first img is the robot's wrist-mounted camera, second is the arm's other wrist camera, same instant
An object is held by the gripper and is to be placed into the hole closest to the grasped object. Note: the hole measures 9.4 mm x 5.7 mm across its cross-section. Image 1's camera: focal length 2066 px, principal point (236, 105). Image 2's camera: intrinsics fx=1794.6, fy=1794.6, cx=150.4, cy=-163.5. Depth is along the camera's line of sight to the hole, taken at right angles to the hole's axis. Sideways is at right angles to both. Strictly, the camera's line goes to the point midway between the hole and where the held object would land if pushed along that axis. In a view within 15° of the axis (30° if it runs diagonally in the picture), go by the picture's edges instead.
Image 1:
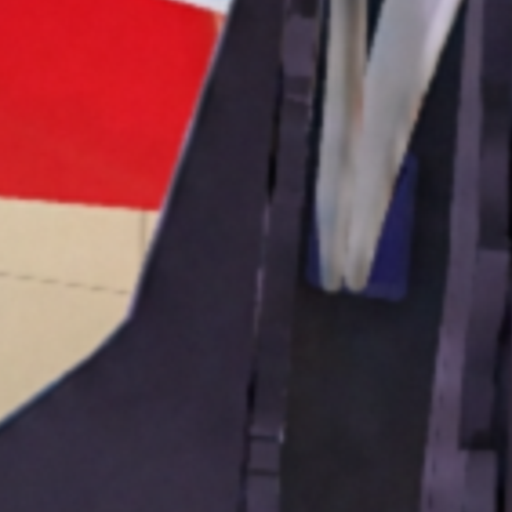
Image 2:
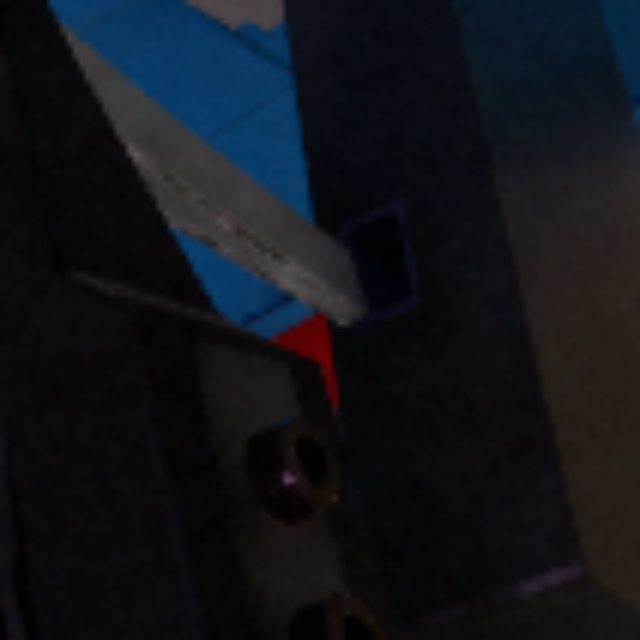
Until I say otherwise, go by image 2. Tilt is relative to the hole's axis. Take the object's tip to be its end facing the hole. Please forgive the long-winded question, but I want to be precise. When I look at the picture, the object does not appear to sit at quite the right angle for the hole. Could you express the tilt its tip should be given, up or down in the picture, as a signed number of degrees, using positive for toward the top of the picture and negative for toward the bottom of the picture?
-4°
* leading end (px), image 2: (345, 288)
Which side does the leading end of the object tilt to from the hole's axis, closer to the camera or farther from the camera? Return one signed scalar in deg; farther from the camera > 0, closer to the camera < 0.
-5
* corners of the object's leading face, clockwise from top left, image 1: (315, 190), (358, 189), (366, 291), (322, 292)
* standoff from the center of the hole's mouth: 0.34 cm
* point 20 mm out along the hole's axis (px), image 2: (255, 158)
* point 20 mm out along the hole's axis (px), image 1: (426, 85)
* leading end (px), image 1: (340, 240)
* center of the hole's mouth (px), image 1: (362, 217)
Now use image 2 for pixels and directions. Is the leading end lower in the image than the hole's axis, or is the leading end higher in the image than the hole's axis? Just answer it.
lower
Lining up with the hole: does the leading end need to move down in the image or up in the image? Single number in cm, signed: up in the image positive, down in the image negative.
0.36
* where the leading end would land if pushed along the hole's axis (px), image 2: (365, 305)
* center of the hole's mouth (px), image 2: (378, 263)
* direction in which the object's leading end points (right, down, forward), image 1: [-0.04, 0.49, 0.87]
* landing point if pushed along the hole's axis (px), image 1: (331, 260)
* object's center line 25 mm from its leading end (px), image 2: (156, 159)
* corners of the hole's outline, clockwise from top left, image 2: (344, 232), (397, 209), (413, 296), (358, 320)
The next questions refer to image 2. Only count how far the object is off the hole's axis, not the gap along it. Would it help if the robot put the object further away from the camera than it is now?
Yes
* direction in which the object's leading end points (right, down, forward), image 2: [0.67, 0.55, 0.50]
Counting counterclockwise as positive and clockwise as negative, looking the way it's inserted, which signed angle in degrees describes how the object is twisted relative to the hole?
9°
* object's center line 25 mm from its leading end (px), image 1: (375, 48)
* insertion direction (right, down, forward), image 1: [-0.14, 0.45, 0.88]
